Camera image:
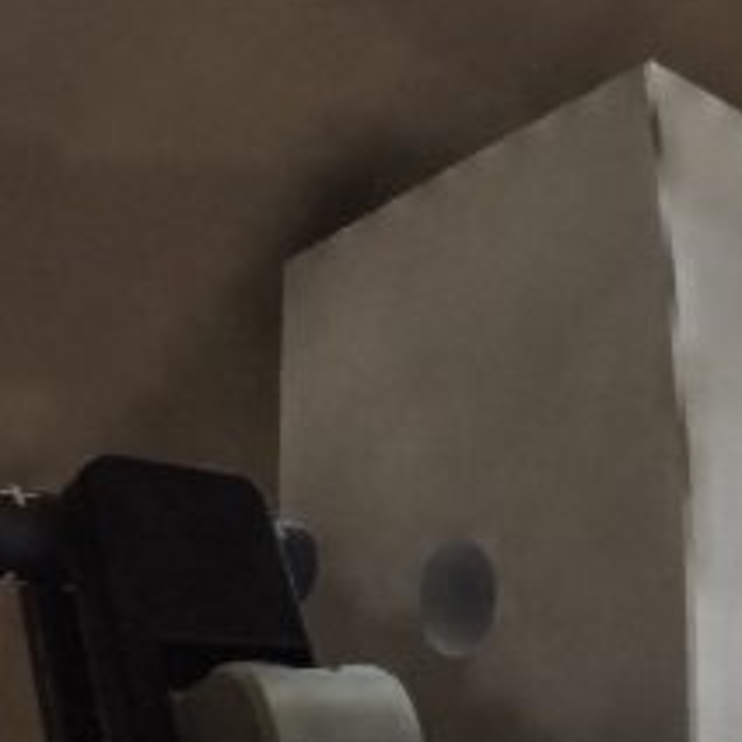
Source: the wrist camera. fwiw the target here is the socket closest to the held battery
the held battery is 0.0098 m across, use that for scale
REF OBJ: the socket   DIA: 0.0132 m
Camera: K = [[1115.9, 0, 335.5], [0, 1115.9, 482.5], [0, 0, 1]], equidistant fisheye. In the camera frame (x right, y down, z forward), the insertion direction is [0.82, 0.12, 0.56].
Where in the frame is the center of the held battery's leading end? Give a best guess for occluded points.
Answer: (295, 566)

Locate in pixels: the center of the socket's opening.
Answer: (455, 597)

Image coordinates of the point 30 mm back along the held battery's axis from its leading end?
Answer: (56, 540)

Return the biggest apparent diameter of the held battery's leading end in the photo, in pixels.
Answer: 85 px

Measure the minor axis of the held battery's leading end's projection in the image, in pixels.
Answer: 51 px

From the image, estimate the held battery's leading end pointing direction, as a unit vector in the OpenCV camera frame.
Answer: [0.77, 0.13, 0.62]

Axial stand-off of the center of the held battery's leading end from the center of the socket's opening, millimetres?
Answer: 13.2 mm

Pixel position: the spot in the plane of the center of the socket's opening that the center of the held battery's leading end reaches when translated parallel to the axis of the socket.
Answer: (387, 574)

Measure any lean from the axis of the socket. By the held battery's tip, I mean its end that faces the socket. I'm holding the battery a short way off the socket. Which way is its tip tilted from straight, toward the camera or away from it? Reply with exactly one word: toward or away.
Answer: away

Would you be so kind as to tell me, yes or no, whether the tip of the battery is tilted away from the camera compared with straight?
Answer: Yes

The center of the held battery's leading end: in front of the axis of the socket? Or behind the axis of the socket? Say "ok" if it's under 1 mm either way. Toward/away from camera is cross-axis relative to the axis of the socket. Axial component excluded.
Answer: behind

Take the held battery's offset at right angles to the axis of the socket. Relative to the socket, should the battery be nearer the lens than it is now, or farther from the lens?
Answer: Nearer
